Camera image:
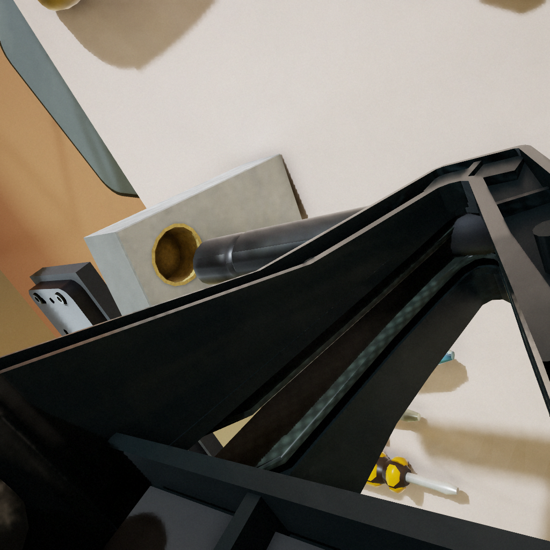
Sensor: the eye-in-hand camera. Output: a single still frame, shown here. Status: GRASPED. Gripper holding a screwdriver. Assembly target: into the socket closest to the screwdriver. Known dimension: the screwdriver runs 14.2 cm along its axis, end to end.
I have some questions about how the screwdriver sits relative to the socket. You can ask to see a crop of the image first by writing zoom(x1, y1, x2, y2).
zoom(10, 110, 320, 420)
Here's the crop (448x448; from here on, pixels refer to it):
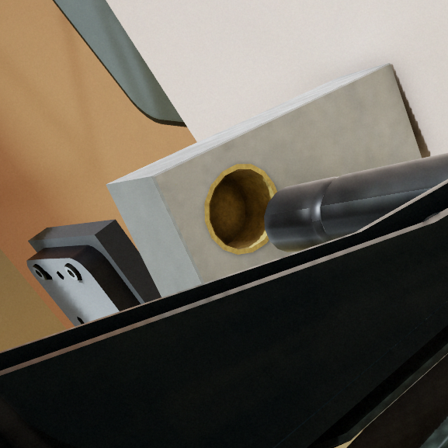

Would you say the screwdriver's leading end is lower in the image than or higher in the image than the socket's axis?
Lower

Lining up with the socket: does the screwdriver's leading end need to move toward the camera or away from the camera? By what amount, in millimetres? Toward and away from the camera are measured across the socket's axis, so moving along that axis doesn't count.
Away, 8.3 mm

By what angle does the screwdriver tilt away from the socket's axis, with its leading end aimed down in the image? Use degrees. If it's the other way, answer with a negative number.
3

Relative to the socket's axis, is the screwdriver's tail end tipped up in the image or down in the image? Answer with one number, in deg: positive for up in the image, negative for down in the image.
3

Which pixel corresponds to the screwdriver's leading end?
[287, 220]

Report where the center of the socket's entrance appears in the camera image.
[243, 209]

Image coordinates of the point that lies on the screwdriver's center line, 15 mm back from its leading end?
[352, 210]

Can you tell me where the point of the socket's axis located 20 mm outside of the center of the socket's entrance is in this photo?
[312, 202]

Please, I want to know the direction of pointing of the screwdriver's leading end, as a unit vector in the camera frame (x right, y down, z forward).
[-0.72, 0.08, 0.69]

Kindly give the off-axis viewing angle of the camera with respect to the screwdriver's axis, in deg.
39 deg

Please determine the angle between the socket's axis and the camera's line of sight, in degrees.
36 deg

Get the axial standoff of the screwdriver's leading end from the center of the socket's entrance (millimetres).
23.0 mm

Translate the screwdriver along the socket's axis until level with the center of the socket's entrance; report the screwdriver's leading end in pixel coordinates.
[207, 226]

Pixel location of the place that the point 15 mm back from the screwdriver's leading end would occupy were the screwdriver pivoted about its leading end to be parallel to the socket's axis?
[353, 215]

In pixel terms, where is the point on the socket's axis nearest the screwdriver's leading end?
[324, 201]
